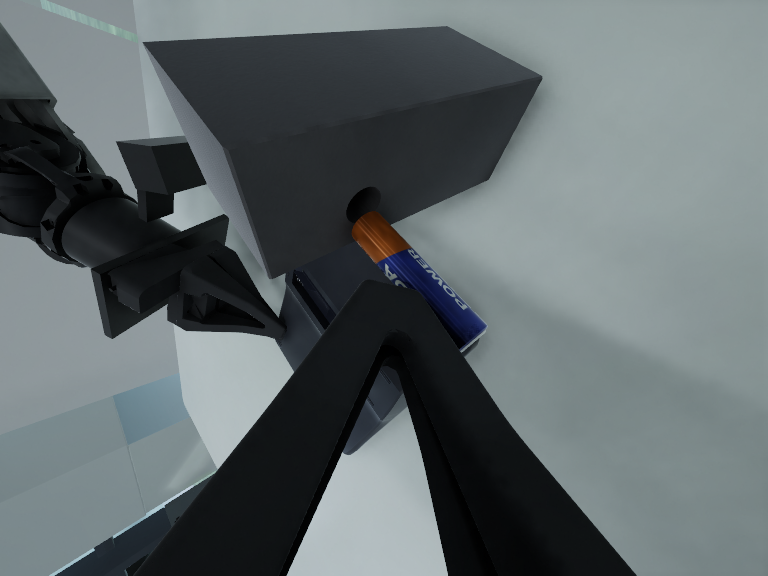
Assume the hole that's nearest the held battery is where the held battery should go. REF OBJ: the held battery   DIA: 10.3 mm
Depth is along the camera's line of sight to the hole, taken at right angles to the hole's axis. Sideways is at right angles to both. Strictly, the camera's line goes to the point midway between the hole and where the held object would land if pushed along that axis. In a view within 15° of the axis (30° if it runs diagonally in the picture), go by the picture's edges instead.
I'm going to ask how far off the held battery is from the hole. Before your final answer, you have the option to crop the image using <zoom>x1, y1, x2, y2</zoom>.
<zoom>300, 140, 480, 320</zoom>
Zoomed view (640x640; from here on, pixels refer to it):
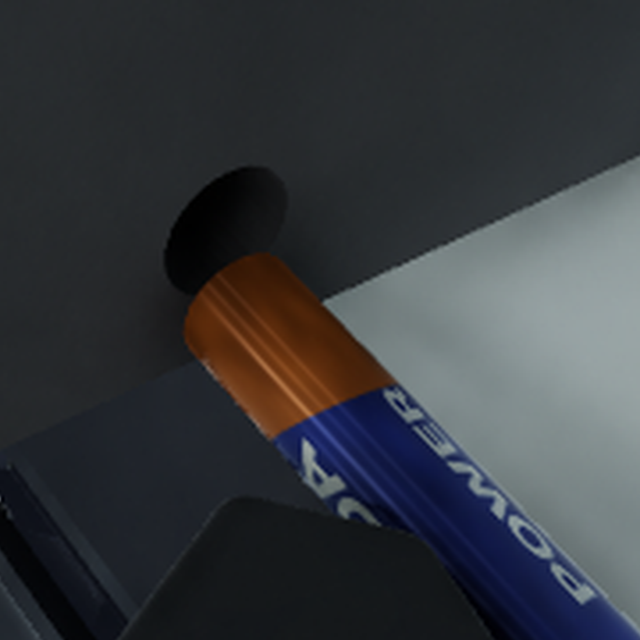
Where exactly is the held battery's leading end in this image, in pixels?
(225, 295)
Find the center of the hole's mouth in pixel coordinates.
(227, 233)
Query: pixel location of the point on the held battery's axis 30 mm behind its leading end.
(470, 560)
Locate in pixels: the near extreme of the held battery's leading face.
(199, 268)
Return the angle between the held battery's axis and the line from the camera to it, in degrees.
57 degrees
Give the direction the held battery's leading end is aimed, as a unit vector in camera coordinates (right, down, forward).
[-0.61, -0.71, 0.35]
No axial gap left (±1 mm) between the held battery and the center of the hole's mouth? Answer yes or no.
Yes
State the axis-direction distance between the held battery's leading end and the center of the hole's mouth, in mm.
0 mm
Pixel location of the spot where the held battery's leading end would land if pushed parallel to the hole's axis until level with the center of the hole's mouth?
(225, 294)
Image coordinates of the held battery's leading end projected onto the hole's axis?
(227, 233)
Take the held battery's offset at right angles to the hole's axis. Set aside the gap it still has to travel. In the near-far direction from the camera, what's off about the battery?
It's too far from the camera.
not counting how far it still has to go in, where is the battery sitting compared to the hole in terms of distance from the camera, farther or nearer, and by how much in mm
farther, 6 mm
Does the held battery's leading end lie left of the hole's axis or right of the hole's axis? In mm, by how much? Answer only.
Left, 3 mm
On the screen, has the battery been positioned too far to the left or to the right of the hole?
It has been positioned too far to the left.
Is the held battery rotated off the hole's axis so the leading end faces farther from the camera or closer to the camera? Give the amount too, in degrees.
0 degrees
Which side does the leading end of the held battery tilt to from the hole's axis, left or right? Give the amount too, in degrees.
Right, 1 degree
